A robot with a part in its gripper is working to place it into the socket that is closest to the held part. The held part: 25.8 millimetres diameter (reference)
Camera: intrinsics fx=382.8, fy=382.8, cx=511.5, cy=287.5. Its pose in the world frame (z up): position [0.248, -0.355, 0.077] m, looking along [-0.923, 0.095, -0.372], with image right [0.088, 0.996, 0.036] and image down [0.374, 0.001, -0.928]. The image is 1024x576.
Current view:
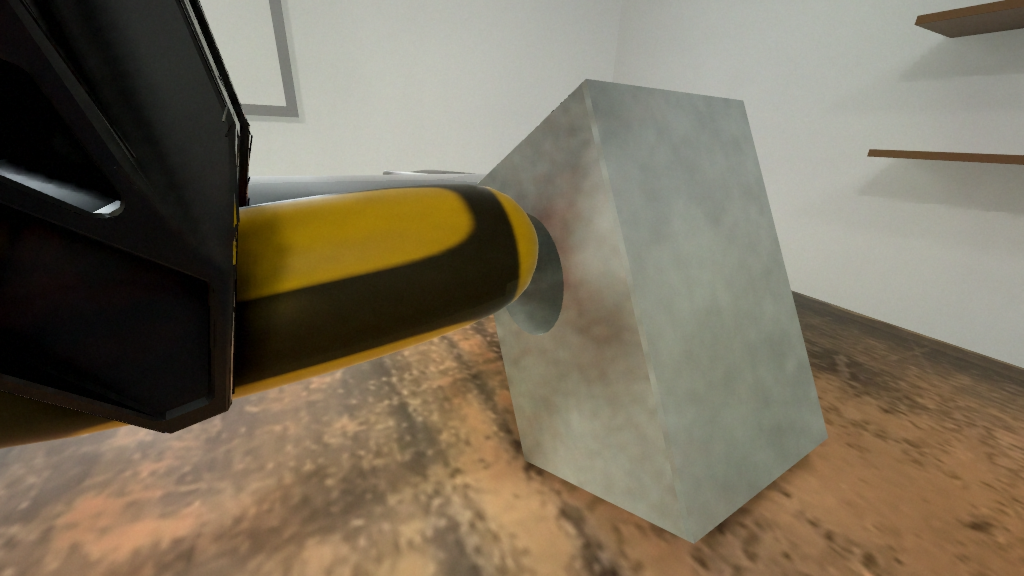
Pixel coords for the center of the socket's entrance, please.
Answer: (525, 275)
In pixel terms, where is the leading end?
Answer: (527, 239)
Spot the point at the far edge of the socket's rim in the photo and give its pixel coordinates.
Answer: (496, 277)
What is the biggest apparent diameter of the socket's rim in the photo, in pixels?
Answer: 124 px
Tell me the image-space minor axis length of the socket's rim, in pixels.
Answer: 66 px
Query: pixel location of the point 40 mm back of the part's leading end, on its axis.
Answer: (301, 289)
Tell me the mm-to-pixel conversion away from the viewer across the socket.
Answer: 2.5
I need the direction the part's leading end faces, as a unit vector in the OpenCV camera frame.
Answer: [0.85, -0.24, 0.46]
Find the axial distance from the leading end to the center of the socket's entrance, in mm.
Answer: 2.3 mm
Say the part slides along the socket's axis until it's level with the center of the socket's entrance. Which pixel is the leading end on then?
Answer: (537, 238)
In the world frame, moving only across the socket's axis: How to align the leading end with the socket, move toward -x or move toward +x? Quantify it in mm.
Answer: -x, 3.4 mm
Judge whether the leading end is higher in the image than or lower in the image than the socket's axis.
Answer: higher
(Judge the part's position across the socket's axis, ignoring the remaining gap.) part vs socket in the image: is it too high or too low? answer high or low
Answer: high
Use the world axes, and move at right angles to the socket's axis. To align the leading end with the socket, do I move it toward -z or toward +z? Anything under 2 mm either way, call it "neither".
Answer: -z
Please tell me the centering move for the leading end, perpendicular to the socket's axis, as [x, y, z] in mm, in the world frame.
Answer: [-3.4, -1.7, -9.0]
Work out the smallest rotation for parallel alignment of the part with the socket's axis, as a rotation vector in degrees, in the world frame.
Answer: [-4, -2, 0]
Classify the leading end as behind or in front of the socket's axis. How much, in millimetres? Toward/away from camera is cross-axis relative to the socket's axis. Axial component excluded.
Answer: in front, 6.7 mm
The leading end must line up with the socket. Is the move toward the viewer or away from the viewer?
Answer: away
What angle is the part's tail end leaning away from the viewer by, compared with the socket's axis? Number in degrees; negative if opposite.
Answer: 1.4
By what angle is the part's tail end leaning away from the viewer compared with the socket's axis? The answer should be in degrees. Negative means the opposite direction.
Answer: 1.4
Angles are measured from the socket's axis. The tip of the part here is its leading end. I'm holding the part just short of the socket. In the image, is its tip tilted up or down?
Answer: Up
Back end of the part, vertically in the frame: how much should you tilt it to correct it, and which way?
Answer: 4.6°, up
